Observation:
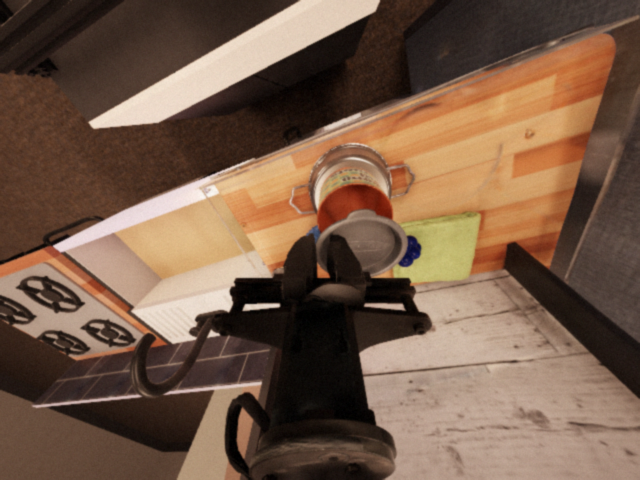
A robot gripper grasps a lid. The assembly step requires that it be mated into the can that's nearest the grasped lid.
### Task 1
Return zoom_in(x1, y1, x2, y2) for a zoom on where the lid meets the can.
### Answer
zoom_in(280, 150, 430, 300)
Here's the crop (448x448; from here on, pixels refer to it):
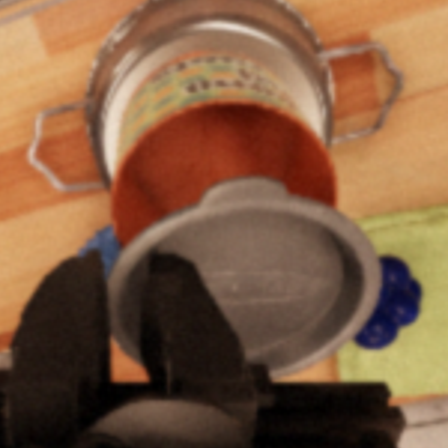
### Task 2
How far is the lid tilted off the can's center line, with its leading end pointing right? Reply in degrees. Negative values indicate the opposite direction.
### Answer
-1
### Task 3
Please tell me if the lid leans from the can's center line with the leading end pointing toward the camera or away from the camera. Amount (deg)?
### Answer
Toward, 11 degrees
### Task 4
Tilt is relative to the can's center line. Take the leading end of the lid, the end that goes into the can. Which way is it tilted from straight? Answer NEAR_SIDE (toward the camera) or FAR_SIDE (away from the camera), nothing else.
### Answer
NEAR_SIDE
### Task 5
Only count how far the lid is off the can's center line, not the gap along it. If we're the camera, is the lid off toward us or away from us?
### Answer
away from us
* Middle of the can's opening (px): (222, 209)
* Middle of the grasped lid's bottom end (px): (235, 287)
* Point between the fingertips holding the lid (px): (125, 292)
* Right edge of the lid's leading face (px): (347, 267)
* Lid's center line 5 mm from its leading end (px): (238, 301)
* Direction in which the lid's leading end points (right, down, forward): [-0.01, -0.69, 0.72]
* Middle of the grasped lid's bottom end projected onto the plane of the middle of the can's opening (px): (225, 230)
